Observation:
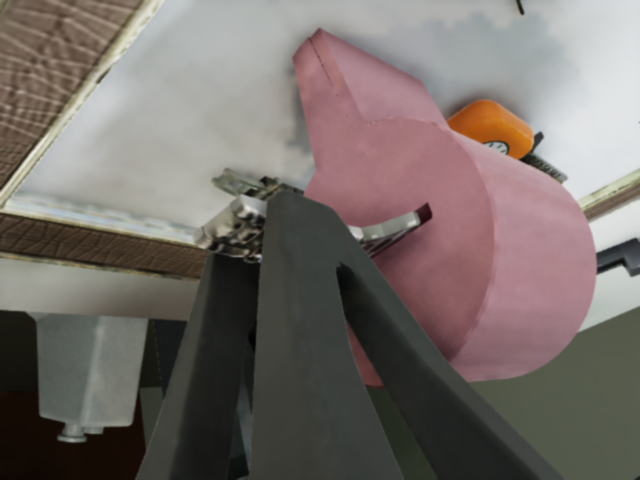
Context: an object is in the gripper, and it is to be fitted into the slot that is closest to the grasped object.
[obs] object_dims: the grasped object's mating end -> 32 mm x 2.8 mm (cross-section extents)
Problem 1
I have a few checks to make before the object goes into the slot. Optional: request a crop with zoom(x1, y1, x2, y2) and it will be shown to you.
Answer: zoom(90, 0, 470, 380)
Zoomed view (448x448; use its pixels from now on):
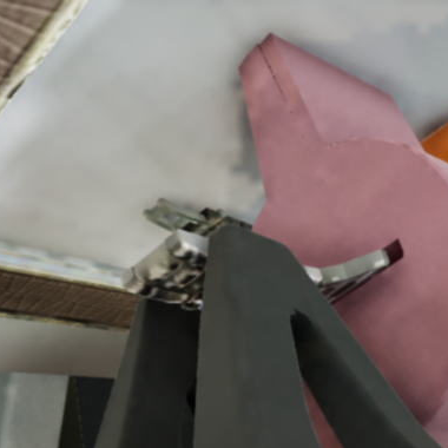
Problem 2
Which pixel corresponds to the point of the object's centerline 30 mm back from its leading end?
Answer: [184, 279]
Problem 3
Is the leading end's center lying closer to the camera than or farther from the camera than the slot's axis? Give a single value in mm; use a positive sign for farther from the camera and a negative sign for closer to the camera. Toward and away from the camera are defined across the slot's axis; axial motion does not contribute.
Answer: 0.1
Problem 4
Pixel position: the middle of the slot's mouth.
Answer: [334, 293]
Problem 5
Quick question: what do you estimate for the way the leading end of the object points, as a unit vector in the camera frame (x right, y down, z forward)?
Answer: [0.74, 0.14, 0.65]
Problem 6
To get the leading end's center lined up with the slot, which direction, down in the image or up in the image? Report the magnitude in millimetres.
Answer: Up, 2.0 mm
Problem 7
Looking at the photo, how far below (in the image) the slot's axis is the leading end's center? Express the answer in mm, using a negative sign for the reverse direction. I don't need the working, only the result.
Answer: 2.0
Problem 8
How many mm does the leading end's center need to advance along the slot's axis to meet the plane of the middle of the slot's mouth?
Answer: 2.5 mm
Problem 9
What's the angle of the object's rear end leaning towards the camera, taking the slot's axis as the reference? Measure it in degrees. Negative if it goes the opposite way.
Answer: -1
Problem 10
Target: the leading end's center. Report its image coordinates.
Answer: [322, 302]
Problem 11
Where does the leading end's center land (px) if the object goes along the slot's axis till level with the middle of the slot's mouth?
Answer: [332, 304]
